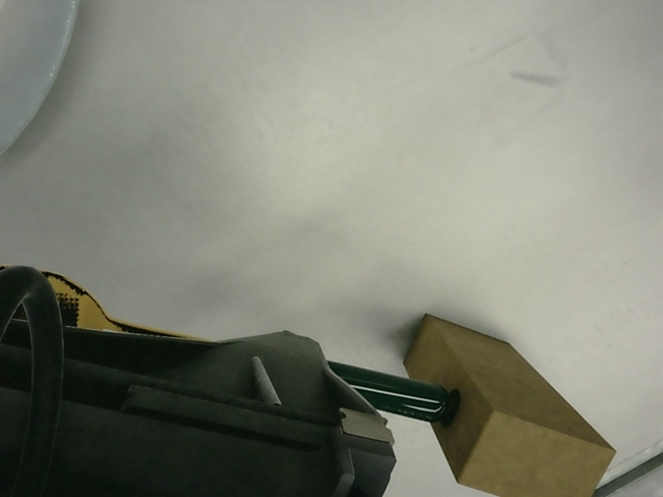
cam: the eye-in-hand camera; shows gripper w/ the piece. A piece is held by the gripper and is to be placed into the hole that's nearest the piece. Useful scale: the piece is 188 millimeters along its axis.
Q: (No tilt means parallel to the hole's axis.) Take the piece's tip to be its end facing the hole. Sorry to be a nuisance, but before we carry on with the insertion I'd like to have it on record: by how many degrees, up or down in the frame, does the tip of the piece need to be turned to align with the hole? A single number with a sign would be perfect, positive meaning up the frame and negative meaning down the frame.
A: -4°
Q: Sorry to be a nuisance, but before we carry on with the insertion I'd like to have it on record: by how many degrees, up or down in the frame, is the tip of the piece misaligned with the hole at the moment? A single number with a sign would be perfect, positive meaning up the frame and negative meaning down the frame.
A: +4°
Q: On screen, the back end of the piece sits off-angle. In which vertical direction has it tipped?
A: Down
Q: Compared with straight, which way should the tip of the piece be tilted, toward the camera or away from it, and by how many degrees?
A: Toward the camera, 2°
